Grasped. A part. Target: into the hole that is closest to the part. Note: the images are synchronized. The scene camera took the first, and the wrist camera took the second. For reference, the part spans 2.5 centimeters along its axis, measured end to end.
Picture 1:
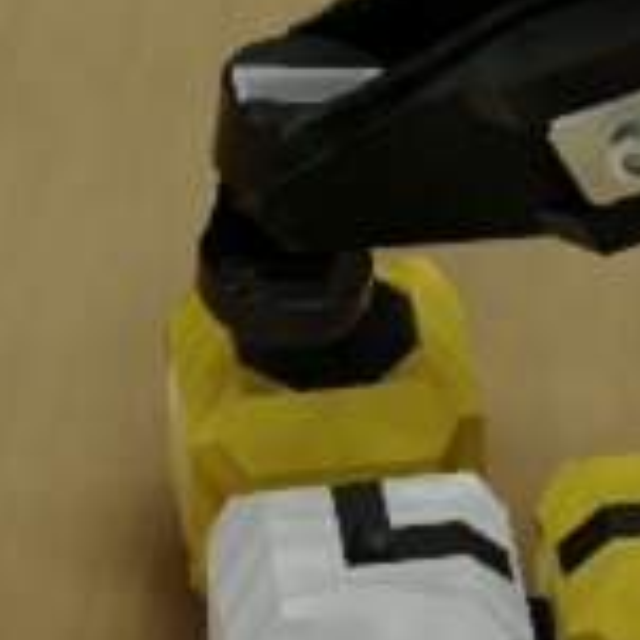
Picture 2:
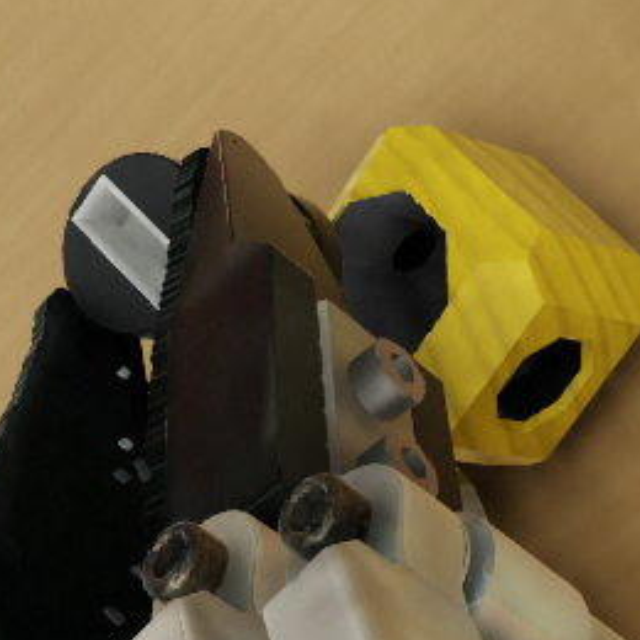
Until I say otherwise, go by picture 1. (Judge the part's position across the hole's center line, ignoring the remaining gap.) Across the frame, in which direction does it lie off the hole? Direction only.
left
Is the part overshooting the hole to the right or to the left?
left
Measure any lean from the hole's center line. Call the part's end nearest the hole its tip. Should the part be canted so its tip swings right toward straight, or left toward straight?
Right
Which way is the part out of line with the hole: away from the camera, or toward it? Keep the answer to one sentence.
It is out of line toward the camera.
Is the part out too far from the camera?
No
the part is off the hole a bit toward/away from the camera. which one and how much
toward, 4.9 mm
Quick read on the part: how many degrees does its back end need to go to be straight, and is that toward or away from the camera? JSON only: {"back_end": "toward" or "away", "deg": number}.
{"back_end": "toward", "deg": 5.5}
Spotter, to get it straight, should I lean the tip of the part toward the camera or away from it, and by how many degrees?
Away from the camera, 5.5°
